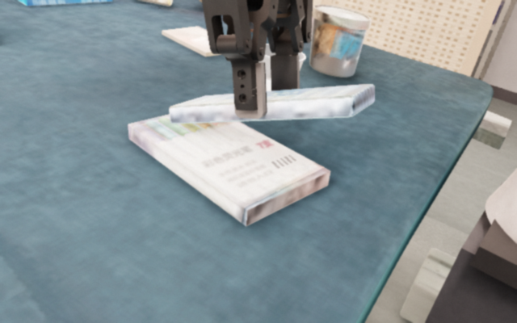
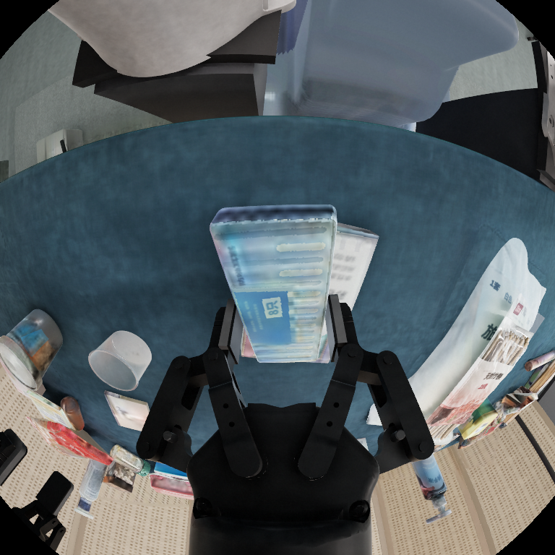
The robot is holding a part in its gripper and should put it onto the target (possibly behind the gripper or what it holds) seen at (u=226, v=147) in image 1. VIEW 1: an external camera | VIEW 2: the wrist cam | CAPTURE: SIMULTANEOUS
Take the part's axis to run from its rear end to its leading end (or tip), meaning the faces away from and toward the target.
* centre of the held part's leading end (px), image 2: [284, 301]
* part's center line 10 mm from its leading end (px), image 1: [267, 100]
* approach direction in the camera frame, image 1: [-0.18, 0.86, 0.47]
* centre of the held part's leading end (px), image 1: [268, 114]
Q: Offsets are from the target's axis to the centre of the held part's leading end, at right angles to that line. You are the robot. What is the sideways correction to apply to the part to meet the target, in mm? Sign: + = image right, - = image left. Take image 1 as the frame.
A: -27 mm
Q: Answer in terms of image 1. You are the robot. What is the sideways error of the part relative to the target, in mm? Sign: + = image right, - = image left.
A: +27 mm
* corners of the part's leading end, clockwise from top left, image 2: [217, 207], [336, 199], [318, 347], [258, 349]
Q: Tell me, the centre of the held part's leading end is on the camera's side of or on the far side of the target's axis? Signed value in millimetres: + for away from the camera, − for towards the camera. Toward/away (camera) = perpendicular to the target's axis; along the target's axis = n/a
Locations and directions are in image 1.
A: 5
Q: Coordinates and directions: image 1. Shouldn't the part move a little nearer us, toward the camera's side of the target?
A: Yes
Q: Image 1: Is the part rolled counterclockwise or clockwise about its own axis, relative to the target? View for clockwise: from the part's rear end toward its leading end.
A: counterclockwise
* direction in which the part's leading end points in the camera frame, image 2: [0.00, -0.74, 0.67]
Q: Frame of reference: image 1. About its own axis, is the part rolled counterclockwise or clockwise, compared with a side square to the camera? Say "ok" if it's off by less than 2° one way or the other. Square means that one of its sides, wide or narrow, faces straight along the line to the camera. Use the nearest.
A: clockwise
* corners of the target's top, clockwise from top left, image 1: [122, 123], [211, 103], [331, 171], [247, 210]
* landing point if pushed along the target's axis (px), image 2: [281, 280]
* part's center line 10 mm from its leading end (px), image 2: [284, 314]
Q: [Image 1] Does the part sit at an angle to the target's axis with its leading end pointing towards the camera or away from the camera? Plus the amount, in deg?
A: 13° towards
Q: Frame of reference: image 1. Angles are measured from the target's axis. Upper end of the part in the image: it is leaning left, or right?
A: left
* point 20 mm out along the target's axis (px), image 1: [230, 123]
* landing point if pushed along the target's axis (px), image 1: [261, 150]
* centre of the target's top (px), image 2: [302, 303]
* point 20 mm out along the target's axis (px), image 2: [305, 317]
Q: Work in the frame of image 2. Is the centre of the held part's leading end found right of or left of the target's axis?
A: left
